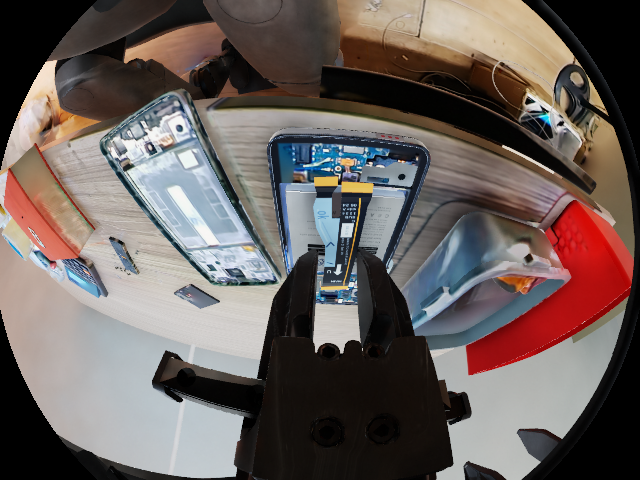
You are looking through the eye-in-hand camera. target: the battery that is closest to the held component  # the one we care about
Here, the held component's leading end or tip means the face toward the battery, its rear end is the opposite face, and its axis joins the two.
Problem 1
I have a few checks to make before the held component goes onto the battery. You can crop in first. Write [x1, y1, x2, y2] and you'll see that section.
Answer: [200, 130, 450, 380]
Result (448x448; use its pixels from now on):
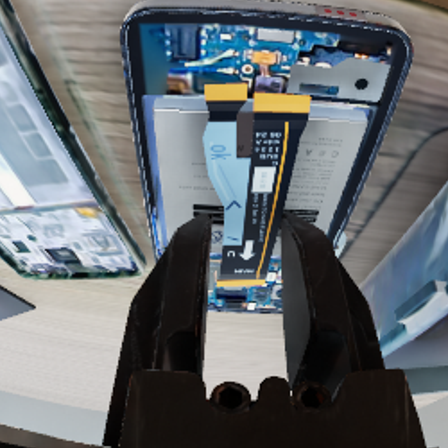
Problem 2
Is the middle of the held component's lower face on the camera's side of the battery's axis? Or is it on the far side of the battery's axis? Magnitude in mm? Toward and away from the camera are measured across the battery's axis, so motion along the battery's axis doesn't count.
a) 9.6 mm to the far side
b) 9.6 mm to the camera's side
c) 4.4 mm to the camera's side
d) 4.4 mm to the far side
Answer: c
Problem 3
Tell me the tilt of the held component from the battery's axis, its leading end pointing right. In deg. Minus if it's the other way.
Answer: -1
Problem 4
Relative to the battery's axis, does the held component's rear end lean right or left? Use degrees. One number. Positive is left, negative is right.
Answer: -1
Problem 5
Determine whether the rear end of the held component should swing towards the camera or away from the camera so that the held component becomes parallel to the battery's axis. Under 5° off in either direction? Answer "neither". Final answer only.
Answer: neither
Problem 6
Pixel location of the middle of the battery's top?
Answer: (252, 196)
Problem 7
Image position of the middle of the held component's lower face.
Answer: (252, 213)
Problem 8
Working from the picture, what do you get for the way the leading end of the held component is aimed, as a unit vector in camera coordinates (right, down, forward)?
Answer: [0.02, -0.76, 0.64]
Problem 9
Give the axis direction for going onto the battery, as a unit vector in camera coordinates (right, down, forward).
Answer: [0.05, -0.76, 0.65]
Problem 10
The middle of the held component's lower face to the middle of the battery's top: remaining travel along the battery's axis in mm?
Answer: 10.3 mm
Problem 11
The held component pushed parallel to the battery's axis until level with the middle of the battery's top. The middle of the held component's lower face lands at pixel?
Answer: (251, 188)
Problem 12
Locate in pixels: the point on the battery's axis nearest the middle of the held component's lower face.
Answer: (252, 222)
